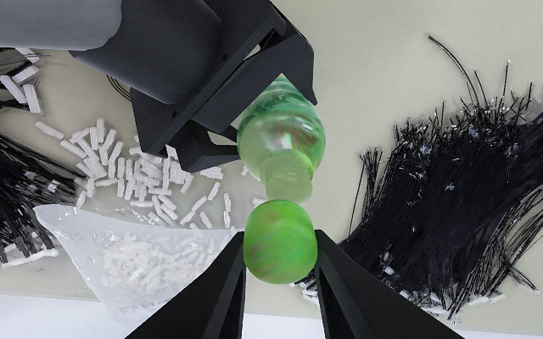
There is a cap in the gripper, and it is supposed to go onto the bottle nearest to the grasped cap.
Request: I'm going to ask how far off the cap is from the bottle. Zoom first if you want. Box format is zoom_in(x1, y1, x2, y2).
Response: zoom_in(200, 160, 340, 300)
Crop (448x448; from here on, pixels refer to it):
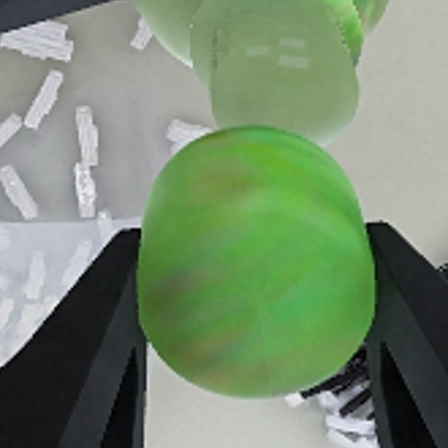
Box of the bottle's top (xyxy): [210, 35, 359, 158]
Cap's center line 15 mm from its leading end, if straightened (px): (257, 303)
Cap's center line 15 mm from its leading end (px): (255, 283)
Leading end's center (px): (251, 220)
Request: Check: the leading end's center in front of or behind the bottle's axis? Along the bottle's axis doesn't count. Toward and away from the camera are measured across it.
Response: Behind
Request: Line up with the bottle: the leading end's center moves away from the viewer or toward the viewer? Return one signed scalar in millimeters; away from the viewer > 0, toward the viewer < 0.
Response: -2.8
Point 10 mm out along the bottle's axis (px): (290, 137)
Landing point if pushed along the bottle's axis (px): (243, 117)
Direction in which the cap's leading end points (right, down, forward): [-0.01, -0.31, 0.95]
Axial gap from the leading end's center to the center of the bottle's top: 24.4 mm
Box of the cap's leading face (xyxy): [144, 122, 358, 311]
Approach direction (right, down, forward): [-0.03, -0.50, 0.86]
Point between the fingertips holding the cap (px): (253, 261)
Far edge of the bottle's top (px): (290, 158)
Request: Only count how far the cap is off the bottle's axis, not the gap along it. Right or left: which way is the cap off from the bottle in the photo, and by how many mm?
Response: Left, 7.0 mm
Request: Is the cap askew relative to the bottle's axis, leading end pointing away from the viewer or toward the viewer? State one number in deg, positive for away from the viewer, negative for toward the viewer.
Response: +12.6
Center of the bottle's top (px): (285, 99)
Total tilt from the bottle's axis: 12.6 degrees
